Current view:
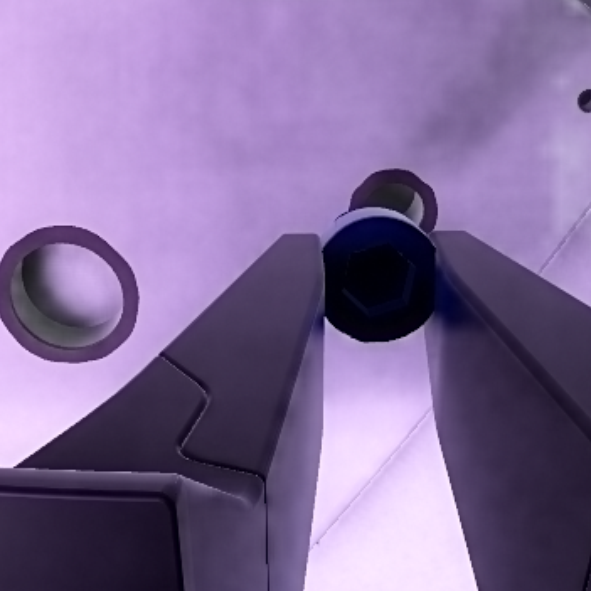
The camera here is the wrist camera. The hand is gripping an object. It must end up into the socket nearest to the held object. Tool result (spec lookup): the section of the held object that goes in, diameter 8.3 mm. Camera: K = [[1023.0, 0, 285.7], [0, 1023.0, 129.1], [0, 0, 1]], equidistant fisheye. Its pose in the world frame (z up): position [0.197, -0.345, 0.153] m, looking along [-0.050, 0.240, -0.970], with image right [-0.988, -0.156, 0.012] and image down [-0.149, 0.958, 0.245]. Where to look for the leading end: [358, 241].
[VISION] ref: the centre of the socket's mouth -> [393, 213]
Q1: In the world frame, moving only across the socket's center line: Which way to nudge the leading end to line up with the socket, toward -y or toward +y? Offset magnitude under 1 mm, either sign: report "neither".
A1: neither
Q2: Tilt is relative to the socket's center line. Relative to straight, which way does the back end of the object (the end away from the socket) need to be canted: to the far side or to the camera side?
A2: Far side
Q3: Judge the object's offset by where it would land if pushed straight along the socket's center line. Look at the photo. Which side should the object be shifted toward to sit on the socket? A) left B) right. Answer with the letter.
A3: B
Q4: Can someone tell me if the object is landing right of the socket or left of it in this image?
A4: It's landing left of it.
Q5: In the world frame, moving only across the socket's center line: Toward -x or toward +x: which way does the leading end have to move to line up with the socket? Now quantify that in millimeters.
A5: 6.3 mm -x
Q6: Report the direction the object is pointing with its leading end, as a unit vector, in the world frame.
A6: [-0.04, 0.21, -0.98]
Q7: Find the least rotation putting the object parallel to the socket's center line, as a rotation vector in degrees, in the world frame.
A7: [-12, -3, 0]
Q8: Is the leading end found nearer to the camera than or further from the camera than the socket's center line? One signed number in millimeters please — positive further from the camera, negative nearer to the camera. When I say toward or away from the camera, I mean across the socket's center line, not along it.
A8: -3.2
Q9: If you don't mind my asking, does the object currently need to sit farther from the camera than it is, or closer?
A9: farther
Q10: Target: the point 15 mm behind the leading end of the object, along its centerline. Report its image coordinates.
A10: [368, 259]
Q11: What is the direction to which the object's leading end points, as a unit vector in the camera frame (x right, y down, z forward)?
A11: [0.00, -0.03, 1.00]
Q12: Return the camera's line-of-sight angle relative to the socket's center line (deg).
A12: 20.0
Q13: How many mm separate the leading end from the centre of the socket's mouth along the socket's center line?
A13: 15.3 mm
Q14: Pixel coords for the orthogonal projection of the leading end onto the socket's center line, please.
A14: [406, 251]
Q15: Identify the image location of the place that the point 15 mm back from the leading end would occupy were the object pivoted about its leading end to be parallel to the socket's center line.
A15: [369, 287]
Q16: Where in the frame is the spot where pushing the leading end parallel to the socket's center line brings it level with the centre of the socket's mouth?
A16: [350, 203]
